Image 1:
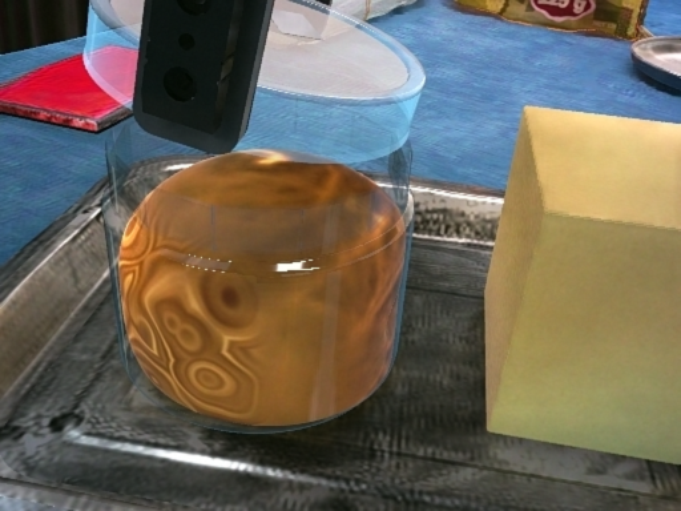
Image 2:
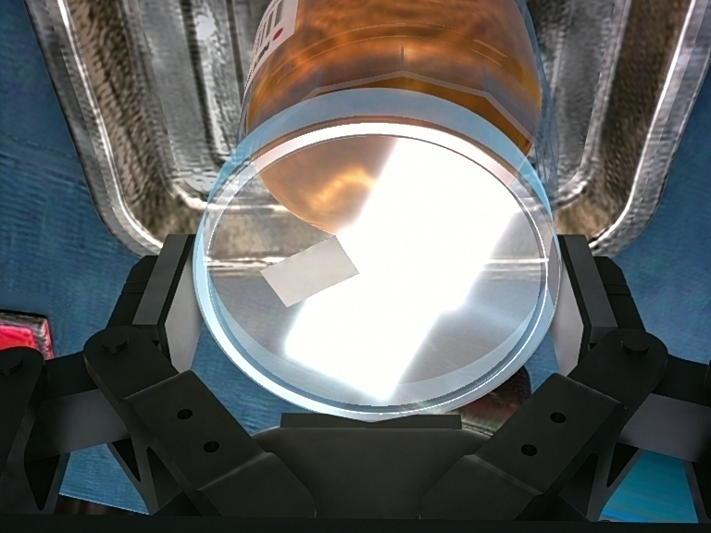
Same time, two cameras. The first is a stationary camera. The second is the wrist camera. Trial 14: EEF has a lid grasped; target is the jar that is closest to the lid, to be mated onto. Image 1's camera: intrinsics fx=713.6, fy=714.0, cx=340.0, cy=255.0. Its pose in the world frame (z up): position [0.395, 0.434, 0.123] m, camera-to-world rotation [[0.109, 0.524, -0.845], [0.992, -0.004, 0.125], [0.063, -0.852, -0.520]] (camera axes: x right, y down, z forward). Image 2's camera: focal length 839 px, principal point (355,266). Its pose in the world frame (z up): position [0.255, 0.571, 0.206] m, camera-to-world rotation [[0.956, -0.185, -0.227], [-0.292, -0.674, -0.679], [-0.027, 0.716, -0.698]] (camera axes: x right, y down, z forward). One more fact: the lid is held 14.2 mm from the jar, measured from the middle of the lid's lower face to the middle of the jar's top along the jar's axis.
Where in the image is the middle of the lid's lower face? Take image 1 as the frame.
(254,83)
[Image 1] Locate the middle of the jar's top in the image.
(261,142)
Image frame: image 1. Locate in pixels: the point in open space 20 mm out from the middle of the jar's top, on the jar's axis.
(261,67)
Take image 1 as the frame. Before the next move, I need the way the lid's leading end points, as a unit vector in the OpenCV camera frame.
[-0.27, 0.81, 0.52]
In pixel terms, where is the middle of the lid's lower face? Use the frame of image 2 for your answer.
(376,253)
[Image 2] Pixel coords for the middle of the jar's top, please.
(395,204)
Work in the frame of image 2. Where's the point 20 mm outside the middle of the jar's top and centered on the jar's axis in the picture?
(396,261)
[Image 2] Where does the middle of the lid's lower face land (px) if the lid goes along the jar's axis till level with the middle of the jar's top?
(377,213)
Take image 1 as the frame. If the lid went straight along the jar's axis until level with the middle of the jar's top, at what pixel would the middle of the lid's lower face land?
(254,135)
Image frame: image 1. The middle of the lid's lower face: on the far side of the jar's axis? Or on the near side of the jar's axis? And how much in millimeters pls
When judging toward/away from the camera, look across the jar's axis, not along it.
far side, 5.2 mm
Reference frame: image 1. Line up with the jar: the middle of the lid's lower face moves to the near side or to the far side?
near side
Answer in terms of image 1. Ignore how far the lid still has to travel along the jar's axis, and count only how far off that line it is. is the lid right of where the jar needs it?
no
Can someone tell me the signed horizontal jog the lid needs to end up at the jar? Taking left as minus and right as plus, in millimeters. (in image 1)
+1.7 mm
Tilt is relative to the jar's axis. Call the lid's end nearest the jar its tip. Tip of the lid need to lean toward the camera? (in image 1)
Yes
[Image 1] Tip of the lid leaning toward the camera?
No
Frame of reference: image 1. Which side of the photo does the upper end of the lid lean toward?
The right.
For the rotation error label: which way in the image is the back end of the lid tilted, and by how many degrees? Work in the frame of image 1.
Right, 12°
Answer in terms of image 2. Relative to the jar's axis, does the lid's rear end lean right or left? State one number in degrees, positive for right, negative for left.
-1
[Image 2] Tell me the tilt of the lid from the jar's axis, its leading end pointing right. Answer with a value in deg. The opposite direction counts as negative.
1
